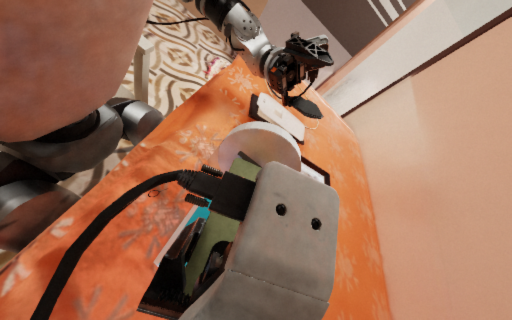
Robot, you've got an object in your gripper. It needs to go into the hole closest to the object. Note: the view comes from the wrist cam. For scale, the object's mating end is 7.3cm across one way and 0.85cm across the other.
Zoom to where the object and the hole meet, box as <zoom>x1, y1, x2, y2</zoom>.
<zoom>210, 110, 310, 210</zoom>
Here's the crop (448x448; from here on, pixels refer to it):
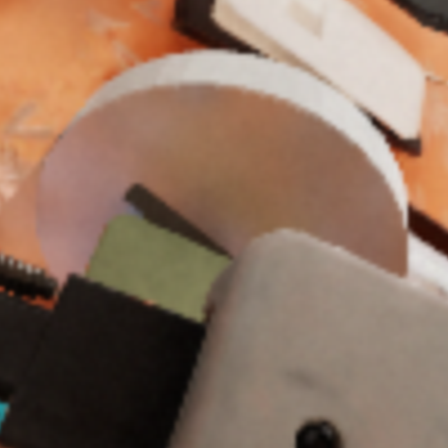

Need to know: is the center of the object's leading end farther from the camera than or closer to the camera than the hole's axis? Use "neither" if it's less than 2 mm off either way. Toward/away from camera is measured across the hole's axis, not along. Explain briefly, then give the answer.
Leading end at (212, 257), hole at (213, 255)
Gap along the axis ≈ 5.7 mm
Pushed straight in, it lands at (215, 246)
Its miss has a component of 8.7 px closer to the camera
Scale that way ≈ 2.24 px/mm
Offset = 8.7 / 2.24 = 3.9 mm
Answer: closer

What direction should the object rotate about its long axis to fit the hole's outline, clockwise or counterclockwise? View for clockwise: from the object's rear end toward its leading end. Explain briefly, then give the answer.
Across its leading end, its midline runs from (121, 215) to (300, 297)
Matched to the hole, that would run from (132, 202) to (286, 308)
So it's rolled about 15° counterclockwise
Answer: clockwise

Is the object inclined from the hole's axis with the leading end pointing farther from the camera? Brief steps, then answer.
Leading end at (212, 257)
20 mm back along its center line: (198, 305)
If it were straight, that would be at (201, 298)
The difference has a component of 8.7 px farther from the camera
At about 2.29 px/mm, that's 8.7 / 2.29 = 3.8 mm
Its rear end leans asin(3.8 / 20) = 11° that way, so its leading end points closer to the camera
Answer: no

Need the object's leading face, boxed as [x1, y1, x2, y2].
[117, 208, 306, 303]

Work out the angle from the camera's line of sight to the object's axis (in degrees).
52

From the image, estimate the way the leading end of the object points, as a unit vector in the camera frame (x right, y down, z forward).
[0.24, -0.73, 0.65]
